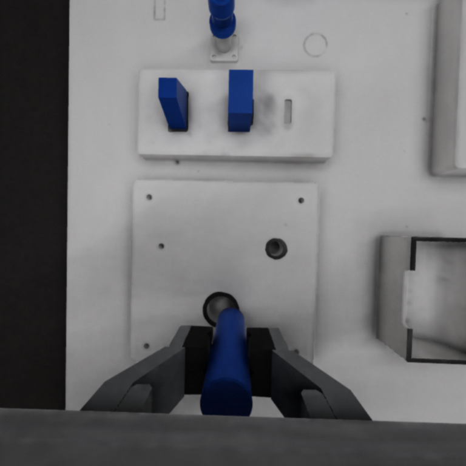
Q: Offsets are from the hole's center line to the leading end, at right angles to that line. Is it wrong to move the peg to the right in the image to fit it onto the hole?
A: Yes
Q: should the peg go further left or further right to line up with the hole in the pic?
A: further left
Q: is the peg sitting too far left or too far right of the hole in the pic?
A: too far right
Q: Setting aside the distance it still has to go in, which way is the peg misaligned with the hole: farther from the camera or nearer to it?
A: Farther
